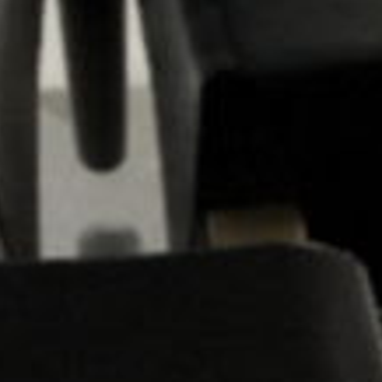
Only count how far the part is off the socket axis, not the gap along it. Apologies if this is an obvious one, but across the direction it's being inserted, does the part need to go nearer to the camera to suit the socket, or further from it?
further
